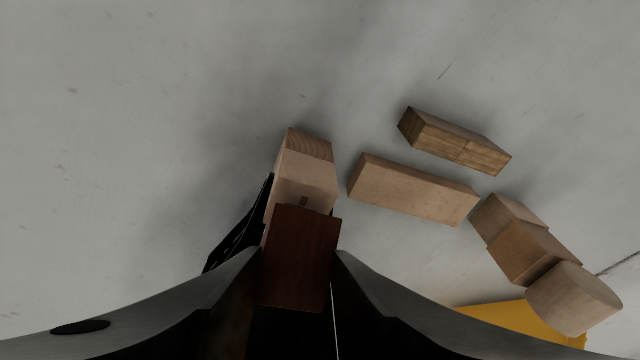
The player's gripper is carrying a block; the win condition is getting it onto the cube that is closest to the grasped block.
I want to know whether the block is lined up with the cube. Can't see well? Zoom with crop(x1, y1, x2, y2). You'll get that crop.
crop(200, 150, 360, 310)
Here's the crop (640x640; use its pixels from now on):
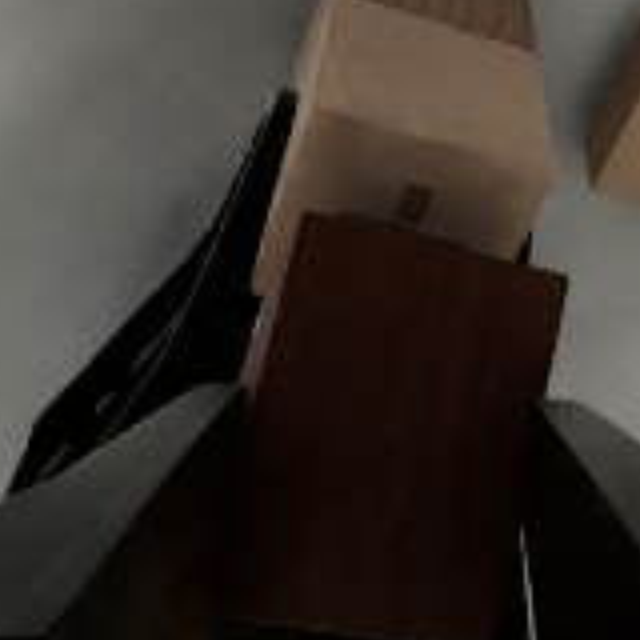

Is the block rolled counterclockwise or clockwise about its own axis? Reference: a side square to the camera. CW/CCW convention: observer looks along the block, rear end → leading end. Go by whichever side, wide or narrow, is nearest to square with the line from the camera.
Clockwise

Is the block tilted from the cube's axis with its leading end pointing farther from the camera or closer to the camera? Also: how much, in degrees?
3° closer

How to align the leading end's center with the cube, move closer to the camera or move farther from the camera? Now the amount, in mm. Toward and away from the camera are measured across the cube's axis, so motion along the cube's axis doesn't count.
1 mm closer
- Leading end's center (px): (398, 328)
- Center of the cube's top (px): (399, 238)
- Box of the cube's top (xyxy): [246, 105, 561, 351]
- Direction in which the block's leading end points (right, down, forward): [-0.06, -0.59, 0.81]
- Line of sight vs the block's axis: 47°
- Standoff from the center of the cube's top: 15 mm
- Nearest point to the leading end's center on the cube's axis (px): (395, 324)
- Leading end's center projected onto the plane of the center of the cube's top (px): (401, 242)
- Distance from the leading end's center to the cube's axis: 1 mm
